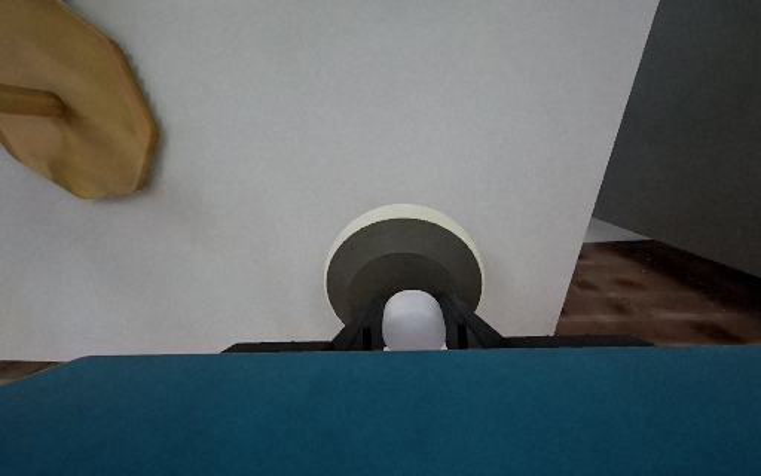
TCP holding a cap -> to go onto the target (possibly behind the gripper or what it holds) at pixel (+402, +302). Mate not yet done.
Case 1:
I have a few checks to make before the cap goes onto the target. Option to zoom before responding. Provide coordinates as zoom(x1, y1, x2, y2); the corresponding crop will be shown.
zoom(280, 110, 560, 390)
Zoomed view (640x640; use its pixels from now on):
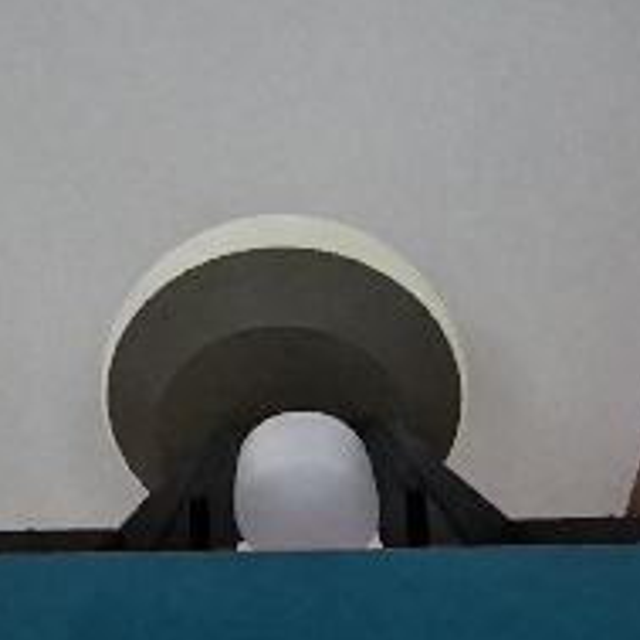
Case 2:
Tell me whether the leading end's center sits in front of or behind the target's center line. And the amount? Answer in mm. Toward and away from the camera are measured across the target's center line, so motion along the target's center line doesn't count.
4.9 mm in front
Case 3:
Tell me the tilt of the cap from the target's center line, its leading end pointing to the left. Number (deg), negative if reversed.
0
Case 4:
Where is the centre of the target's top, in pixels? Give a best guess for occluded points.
(280, 440)
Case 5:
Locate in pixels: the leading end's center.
(302, 467)
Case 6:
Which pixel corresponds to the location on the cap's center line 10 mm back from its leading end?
(304, 495)
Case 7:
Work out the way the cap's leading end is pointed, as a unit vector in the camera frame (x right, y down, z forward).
[0.09, -0.30, 0.95]
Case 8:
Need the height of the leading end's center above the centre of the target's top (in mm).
16.5
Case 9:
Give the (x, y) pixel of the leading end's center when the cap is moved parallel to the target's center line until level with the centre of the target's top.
(298, 424)
